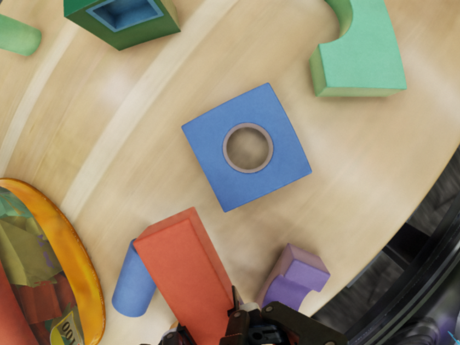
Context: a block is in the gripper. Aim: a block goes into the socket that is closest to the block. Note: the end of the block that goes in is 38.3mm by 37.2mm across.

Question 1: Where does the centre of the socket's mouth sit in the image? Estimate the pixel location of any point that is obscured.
[126, 11]
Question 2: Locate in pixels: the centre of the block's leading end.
[165, 222]
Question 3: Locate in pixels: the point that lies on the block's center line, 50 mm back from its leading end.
[198, 288]
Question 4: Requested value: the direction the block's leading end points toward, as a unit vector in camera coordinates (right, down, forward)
[-0.43, -0.89, -0.14]
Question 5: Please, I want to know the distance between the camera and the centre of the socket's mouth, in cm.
22.2 cm
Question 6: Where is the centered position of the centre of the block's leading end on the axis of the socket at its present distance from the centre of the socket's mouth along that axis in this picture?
[161, 216]
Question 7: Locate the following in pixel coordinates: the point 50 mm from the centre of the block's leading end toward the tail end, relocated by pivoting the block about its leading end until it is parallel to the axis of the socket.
[179, 292]
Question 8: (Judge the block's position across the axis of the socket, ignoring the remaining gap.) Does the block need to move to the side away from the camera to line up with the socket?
Yes
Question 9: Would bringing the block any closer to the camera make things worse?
Yes
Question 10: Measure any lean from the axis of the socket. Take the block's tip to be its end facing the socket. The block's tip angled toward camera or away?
away
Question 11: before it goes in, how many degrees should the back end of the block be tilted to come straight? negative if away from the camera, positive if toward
-4°
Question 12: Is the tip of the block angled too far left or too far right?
Too far left
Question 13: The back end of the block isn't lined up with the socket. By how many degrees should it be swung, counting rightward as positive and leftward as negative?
-15°
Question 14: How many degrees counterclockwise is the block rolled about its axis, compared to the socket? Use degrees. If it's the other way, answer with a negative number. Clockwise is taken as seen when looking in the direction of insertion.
-8
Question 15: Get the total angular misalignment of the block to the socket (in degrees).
16 degrees
